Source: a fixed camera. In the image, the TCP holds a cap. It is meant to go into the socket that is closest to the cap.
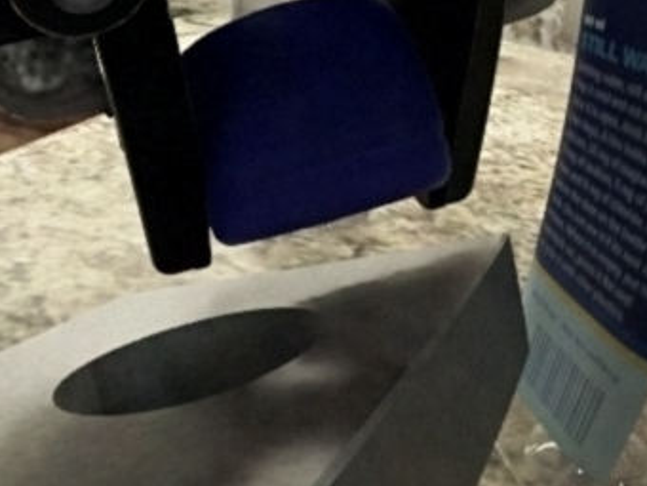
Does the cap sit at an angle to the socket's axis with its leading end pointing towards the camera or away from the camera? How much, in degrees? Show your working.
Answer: Leading end at [336, 215]
20 mm back along its center line: [288, 57]
If it were straight, that would be at [290, 54]
The difference has a component of 2.4 px away from the camera
At about 1.41 px/mm, that's 2.4 / 1.41 = 1.7 mm
Its rear end leans asin(1.7 / 20) = 5° that way, so its leading end points towards the camera
So: 5° towards
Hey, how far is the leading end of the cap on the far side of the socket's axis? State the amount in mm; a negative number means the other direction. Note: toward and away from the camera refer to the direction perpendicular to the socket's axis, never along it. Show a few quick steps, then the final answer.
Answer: Leading end at [336, 215], socket at [187, 355]
Gap along the axis ≈ 9.9 mm
Pushed straight in, it lands at [356, 293]
Its miss has a component of 15.2 px away from the camera
Scale that way ≈ 2.16 px/mm
Offset = 15.2 / 2.16 = 7.0 mm
So: +7.0
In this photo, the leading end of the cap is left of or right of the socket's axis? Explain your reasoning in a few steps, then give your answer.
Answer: Leading end at [336, 215], socket at [187, 355]
Gap along the axis ≈ 9.9 mm
Pushed straight in, it lands at [356, 293]
Its miss has a component of 179.4 px right
Scale that way ≈ 8.52 px/mm
Offset = 179.4 / 8.52 = 21.1 mm
So: right
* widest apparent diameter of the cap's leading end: 245 px
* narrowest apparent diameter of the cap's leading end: 11 px
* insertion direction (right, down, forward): [0.28, 0.96, 0.05]
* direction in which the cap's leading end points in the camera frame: [0.28, 0.96, -0.04]
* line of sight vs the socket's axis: 75°
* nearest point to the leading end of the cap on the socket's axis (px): [163, 272]
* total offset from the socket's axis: 22.2 mm
